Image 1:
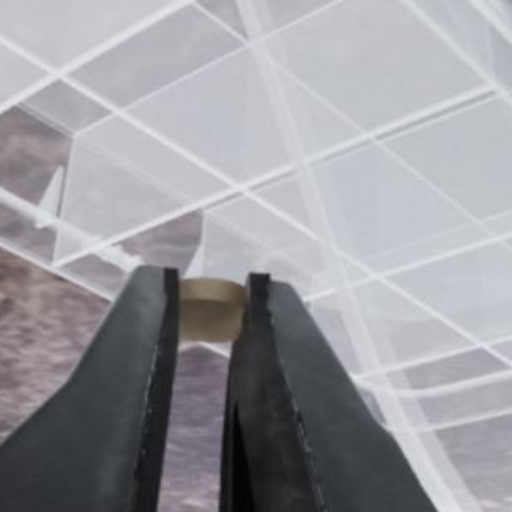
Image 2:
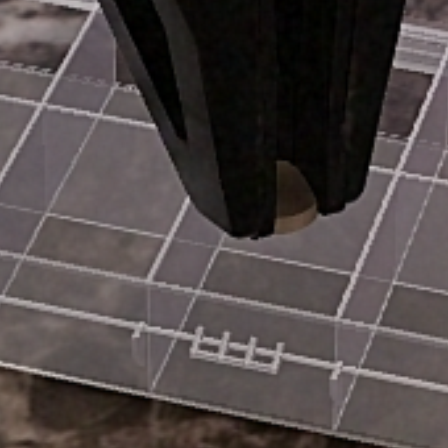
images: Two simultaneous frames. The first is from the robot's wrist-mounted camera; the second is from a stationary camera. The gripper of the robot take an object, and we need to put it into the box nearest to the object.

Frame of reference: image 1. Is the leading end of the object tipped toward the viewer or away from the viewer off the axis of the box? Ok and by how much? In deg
1° away

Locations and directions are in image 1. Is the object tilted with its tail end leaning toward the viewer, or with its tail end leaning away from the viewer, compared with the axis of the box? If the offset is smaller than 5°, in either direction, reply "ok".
ok
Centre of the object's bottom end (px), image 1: [209, 289]
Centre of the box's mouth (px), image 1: [212, 271]
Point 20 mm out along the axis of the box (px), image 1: [200, 429]
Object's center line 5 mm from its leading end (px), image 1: [206, 327]
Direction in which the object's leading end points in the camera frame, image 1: [0.06, -0.90, 0.43]
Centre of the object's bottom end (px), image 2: [274, 214]
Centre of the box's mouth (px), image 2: [275, 226]
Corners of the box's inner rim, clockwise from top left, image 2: [220, 140], [394, 173], [334, 318], [151, 281]
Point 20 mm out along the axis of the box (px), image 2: [277, 106]
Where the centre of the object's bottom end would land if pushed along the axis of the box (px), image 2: [274, 228]
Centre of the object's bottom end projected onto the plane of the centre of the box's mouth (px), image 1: [210, 272]
